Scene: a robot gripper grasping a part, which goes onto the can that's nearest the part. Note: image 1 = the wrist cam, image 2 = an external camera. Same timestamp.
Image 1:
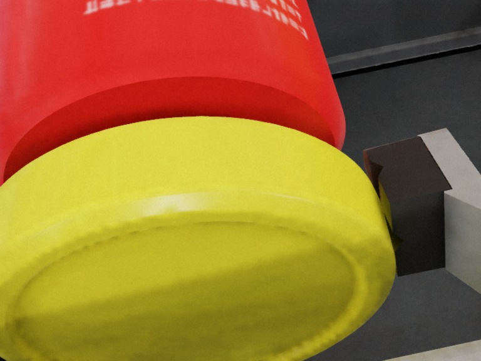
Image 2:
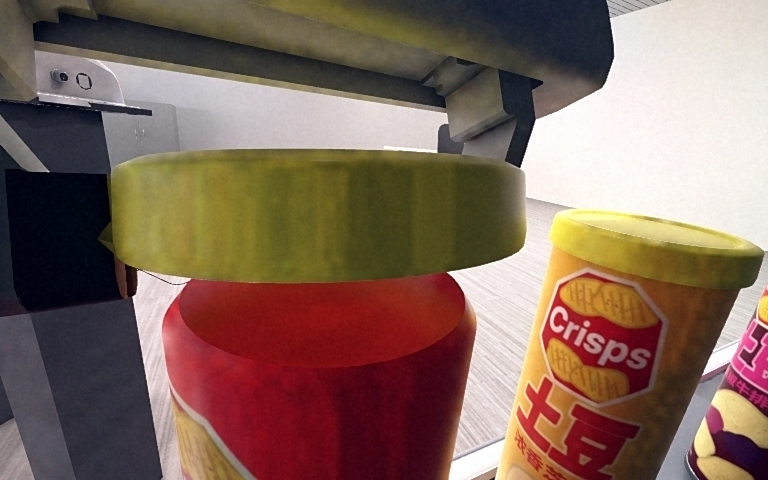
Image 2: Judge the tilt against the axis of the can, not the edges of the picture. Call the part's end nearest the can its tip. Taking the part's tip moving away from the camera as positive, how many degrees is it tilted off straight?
-8°
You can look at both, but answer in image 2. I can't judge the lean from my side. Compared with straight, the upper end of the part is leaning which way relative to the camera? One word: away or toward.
away
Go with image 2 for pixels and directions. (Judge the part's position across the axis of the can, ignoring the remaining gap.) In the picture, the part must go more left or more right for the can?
More left
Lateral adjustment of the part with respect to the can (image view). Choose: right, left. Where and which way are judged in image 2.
Left
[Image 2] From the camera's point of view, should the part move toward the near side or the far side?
Toward the far side.
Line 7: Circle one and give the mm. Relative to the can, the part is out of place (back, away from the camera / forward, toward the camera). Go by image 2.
Forward, toward the camera, 4.3 mm
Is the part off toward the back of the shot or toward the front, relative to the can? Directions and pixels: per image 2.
Toward the front
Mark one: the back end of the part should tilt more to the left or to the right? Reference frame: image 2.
right
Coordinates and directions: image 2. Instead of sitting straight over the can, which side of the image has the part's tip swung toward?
Right
